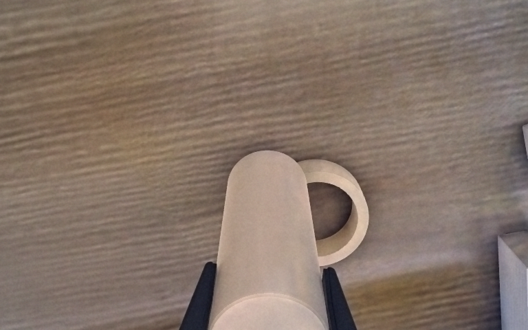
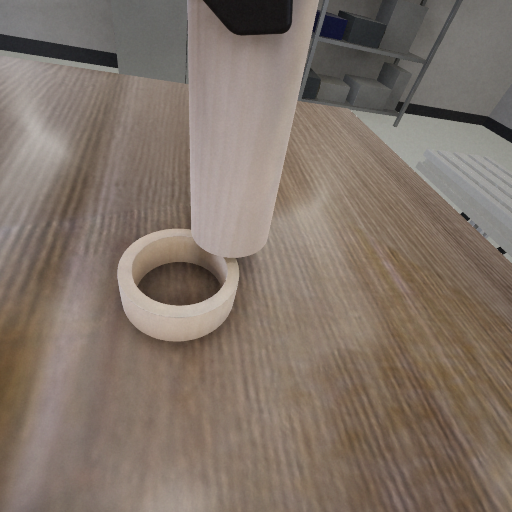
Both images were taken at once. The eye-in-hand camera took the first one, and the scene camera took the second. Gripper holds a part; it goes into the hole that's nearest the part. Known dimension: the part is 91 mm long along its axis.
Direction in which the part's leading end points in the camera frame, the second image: [-0.14, 0.71, 0.69]
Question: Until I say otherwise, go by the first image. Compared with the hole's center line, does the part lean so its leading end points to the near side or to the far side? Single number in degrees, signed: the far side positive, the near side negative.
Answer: -3.3
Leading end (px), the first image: (267, 187)
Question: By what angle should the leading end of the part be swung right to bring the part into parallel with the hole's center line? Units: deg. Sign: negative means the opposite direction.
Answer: -0.7
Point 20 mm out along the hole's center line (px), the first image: (321, 243)
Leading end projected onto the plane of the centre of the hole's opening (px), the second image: (229, 237)
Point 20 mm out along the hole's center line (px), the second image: (182, 222)
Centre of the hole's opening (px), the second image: (181, 266)
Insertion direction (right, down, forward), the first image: [-0.01, -0.33, 0.94]
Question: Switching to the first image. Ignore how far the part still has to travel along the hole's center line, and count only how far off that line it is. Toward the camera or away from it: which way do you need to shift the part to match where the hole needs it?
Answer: Away
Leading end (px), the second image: (230, 231)
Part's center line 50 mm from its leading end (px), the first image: (268, 256)
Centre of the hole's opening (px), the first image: (316, 220)
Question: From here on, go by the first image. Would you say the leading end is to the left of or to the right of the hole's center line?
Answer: Left
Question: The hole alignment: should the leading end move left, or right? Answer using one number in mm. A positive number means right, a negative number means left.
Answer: 17.4
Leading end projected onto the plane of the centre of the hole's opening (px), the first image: (267, 184)
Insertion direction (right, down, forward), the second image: [-0.20, 0.70, 0.69]
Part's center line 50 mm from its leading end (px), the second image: (243, 95)
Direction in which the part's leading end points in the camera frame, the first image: [0.00, -0.39, 0.92]
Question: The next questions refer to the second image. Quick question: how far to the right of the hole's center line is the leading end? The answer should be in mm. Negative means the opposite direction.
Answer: 16.4
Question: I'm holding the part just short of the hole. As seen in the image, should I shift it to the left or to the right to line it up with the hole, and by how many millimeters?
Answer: To the left, 16.4 mm
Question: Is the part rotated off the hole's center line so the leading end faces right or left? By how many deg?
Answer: Right, 3.4 deg
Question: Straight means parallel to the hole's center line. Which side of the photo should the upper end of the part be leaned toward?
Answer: The right.
